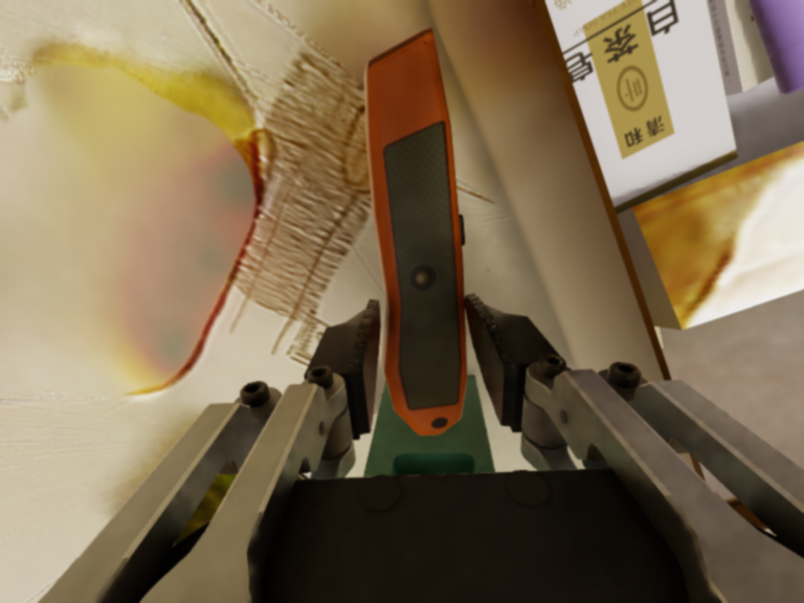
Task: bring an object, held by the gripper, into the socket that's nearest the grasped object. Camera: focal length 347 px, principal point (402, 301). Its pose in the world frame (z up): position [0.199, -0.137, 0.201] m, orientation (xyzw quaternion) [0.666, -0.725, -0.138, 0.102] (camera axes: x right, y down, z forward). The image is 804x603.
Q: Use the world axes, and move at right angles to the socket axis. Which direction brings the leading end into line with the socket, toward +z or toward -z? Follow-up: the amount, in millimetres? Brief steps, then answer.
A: Move to the right ≈ -0.3 mm, along [0.00, -1.00, -0.01]
Move away from the viewer ≈ -5.8 mm, along [0.00, 0.01, -1.00]
z: -0.3 × -0.01 + -5.8 × -1.0 = 5.8 mm
Final answer: 5.8 mm +z
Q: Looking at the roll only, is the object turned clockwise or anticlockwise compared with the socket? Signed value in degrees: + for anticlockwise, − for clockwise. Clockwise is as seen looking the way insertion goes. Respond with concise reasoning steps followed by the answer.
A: Across its leading end, its midline runs from (417, 429) to (443, 424)
Matched to the socket, that would run from (417, 427) to (443, 426)
So it's rolled about 15° anticlockwise
Final answer: 15
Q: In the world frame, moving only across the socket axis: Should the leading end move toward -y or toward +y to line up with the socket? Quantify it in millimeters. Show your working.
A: Move to the right ≈ -0.3 mm, along [0.00, -1.00, -0.01]
Move away from the viewer ≈ -5.8 mm, along [0.00, 0.01, -1.00]
y: -0.3 × -1.0 + -5.8 × 0.01 = 0.2 mm
Final answer: 0.2 mm +y
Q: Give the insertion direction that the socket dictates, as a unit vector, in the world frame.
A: [-1.00, 0.00, 0.00]
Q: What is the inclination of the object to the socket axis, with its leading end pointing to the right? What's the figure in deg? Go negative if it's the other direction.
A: 0
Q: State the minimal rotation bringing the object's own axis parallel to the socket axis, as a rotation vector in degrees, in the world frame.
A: [0, -2, 0]
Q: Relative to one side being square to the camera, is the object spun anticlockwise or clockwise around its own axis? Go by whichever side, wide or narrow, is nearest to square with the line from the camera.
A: anticlockwise
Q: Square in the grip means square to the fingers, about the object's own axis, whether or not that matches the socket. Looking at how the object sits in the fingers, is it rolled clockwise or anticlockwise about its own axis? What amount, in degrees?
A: 10° anticlockwise
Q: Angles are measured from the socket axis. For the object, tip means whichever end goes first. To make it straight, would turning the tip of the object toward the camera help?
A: No
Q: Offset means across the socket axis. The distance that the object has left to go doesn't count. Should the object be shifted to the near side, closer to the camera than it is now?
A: Yes
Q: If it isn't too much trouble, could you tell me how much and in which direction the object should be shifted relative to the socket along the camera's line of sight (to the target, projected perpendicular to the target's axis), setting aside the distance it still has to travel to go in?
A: 5.8 mm toward the camera
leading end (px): (430, 427)
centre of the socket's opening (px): (433, 471)
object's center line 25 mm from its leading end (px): (426, 377)
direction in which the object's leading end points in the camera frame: [0.10, 0.95, 0.29]
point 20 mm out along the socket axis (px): (430, 435)
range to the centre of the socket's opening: 17.3 cm
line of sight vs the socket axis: 44°
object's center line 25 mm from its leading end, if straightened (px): (426, 378)
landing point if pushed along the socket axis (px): (433, 461)
